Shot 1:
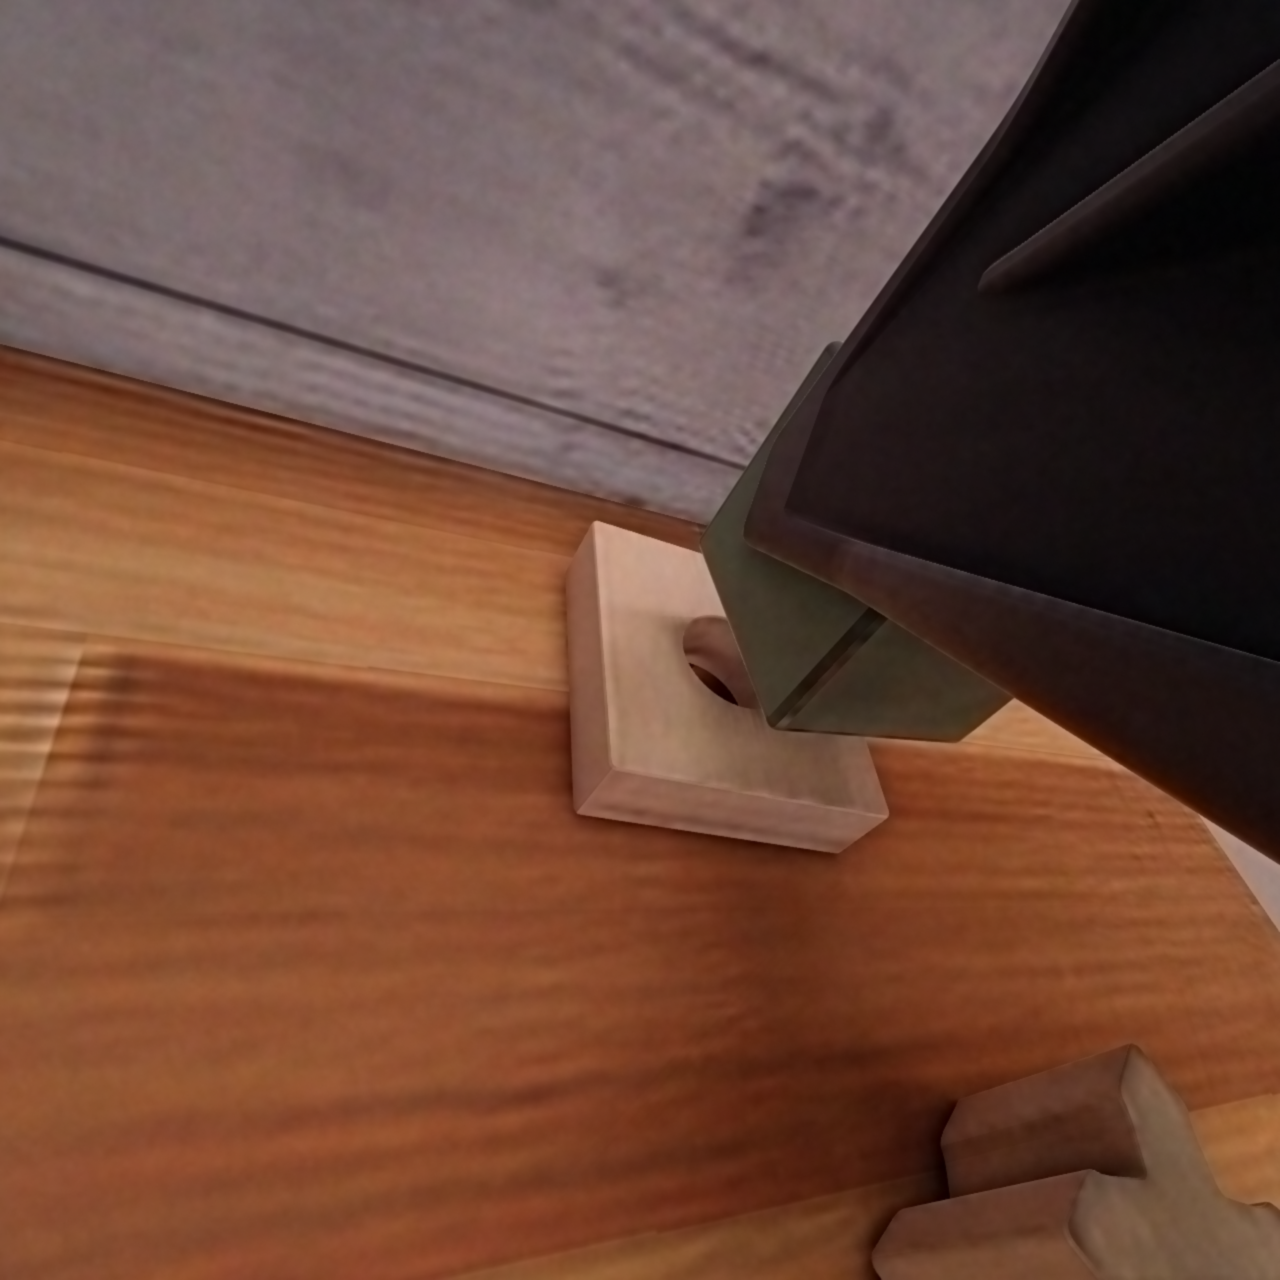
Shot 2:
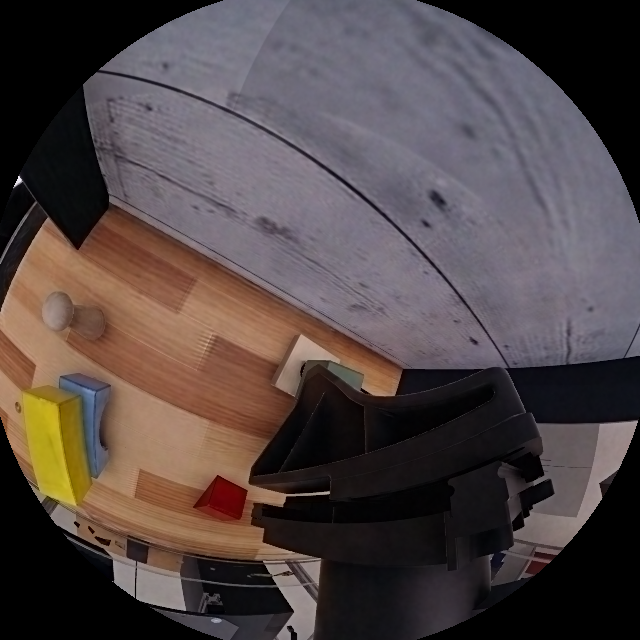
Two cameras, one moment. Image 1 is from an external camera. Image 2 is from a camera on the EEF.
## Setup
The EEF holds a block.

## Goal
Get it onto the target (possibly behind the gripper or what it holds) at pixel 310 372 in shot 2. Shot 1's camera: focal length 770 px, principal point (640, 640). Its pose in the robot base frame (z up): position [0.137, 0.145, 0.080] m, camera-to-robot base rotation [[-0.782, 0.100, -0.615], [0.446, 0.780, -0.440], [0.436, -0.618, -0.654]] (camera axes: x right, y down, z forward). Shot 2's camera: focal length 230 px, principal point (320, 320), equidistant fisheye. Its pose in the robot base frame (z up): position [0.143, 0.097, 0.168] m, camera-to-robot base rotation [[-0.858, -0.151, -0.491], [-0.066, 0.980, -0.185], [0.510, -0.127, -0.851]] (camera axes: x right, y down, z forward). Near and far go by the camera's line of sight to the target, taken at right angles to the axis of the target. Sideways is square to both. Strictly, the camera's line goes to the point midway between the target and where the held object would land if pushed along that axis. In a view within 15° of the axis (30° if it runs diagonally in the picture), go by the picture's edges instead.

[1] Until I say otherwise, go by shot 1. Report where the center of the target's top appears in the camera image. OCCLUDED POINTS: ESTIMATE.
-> (735, 658)
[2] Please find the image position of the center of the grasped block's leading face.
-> (822, 642)
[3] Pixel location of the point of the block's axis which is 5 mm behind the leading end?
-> (847, 616)
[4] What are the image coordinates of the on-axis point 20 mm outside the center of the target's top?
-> (817, 563)
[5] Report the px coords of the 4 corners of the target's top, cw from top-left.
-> (592, 517), (817, 587), (895, 816), (612, 767)
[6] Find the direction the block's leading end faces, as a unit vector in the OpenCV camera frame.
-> [-0.43, 0.63, 0.65]
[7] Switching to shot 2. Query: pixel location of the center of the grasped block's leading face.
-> (317, 385)
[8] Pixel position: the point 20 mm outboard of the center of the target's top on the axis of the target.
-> (324, 374)
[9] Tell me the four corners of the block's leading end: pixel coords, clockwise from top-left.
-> (306, 359), (339, 372), (328, 409), (293, 399)
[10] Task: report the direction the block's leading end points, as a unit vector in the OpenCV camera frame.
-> [-0.51, 0.14, 0.85]
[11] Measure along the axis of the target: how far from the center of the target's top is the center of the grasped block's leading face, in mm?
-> 15.0 mm
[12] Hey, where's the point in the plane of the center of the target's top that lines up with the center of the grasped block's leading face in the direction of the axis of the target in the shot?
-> (307, 383)
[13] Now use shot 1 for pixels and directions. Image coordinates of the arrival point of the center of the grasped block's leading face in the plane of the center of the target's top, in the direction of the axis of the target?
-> (758, 710)
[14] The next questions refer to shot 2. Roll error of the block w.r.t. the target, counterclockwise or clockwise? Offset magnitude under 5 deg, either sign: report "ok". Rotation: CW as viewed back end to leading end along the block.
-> counterclockwise
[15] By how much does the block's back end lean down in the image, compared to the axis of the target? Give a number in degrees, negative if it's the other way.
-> -1
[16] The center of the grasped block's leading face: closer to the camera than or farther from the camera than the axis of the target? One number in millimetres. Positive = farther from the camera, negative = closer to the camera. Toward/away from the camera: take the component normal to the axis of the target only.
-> -0.6
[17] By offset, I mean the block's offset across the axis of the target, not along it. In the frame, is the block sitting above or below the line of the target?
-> Below
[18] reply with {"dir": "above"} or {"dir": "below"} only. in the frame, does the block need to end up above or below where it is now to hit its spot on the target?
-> {"dir": "above"}
